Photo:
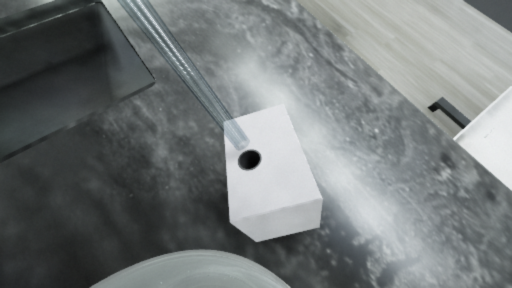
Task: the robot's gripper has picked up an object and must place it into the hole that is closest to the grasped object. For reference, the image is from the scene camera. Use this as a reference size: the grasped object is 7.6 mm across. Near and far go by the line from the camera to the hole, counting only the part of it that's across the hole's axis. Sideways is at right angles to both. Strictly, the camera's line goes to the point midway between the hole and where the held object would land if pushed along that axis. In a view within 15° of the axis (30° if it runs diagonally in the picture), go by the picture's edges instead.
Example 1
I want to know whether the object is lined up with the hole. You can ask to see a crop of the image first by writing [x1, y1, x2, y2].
[180, 100, 280, 200]
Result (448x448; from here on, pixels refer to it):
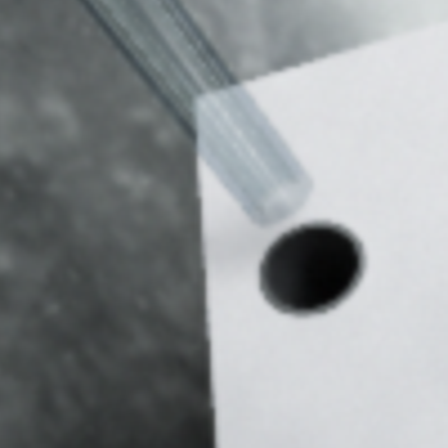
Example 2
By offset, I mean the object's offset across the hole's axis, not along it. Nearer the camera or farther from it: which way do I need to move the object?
Nearer the camera.
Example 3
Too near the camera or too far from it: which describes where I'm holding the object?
Too far from it.
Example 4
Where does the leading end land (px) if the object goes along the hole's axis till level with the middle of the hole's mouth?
(294, 222)
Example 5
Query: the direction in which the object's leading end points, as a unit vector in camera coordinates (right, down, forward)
[0.50, 0.71, 0.49]
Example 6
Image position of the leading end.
(283, 201)
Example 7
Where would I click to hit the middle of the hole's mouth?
(311, 266)
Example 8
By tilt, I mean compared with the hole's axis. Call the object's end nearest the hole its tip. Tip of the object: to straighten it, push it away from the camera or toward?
Away
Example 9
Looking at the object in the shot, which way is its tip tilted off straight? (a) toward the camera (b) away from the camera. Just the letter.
a
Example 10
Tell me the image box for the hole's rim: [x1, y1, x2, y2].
[266, 227, 358, 309]
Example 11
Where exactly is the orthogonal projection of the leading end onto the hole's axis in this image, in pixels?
(301, 246)
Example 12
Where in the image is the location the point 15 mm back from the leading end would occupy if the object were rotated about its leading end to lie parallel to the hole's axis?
(234, 103)
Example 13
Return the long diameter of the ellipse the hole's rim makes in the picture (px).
96 px
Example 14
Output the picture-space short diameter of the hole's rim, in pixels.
77 px
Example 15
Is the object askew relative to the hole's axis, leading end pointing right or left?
Right
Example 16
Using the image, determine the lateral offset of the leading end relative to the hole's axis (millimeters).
6.3 mm
